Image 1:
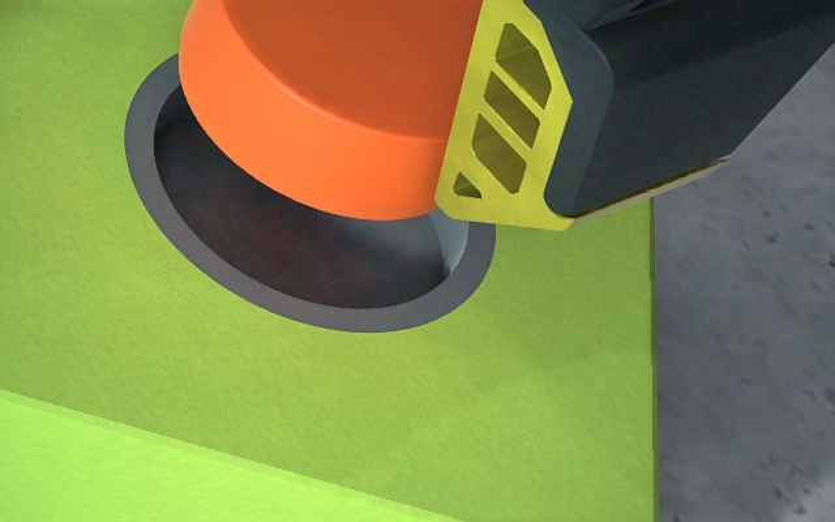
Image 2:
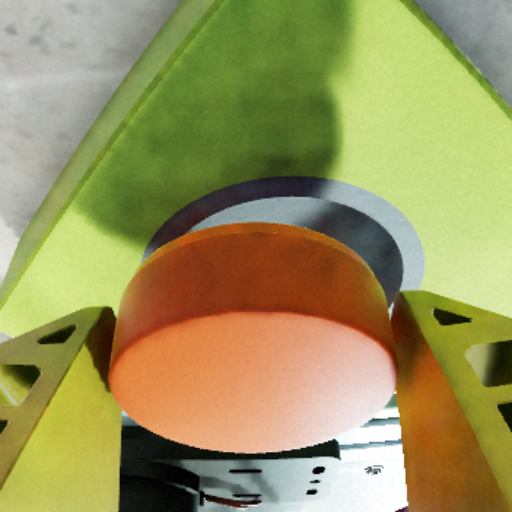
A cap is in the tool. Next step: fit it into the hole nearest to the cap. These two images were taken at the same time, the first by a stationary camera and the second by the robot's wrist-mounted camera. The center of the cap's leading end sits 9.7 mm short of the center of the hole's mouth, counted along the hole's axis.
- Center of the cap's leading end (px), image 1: (330, 101)
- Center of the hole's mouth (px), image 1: (313, 179)
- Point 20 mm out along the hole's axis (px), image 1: (358, 91)
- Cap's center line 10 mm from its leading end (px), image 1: (353, 55)
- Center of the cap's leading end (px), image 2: (252, 317)
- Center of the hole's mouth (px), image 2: (283, 290)
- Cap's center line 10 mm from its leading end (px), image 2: (253, 360)
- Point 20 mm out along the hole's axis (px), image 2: (289, 371)
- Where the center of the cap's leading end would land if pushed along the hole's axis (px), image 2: (251, 279)
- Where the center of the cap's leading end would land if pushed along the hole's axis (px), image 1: (309, 143)
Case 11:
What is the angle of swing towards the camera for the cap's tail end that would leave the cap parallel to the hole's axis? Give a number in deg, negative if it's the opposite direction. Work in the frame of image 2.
-1.1
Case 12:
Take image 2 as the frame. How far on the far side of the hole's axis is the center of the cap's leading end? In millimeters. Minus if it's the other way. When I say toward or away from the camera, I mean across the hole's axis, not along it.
-4
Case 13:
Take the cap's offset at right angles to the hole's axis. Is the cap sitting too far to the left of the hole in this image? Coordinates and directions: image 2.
Yes
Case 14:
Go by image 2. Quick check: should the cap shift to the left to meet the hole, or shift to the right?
It should shift to the right.
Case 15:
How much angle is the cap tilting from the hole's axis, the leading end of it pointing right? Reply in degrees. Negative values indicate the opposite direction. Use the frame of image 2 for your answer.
0.4
